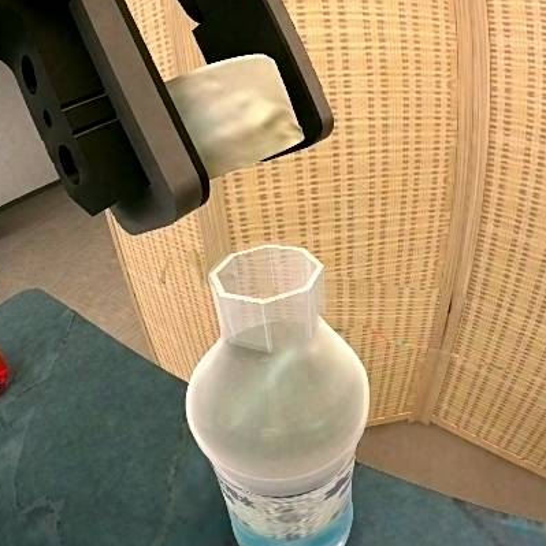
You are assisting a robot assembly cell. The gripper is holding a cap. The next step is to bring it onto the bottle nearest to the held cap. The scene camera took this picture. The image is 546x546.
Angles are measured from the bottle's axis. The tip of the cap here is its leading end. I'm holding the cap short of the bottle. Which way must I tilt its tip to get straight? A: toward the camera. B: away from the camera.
B

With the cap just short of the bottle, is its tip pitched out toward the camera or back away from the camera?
Out toward the camera

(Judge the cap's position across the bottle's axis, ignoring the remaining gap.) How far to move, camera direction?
1.8 mm away from the camera.

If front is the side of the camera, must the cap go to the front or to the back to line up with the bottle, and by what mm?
To the back, 1.8 mm.

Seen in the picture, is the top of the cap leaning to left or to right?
left

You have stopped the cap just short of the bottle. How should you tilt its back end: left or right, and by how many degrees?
Right, 12°

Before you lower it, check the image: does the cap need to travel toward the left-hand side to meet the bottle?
No

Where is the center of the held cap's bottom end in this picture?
(226, 163)

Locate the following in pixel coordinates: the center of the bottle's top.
(265, 269)

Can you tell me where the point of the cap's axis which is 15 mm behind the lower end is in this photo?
(199, 92)

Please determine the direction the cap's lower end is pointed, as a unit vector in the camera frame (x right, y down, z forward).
[0.33, 0.86, 0.40]

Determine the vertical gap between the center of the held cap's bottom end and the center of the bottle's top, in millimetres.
25.7 mm

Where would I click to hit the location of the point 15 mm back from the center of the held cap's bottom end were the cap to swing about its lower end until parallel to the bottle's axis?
(215, 87)

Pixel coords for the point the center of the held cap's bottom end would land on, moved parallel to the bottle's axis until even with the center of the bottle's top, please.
(244, 277)
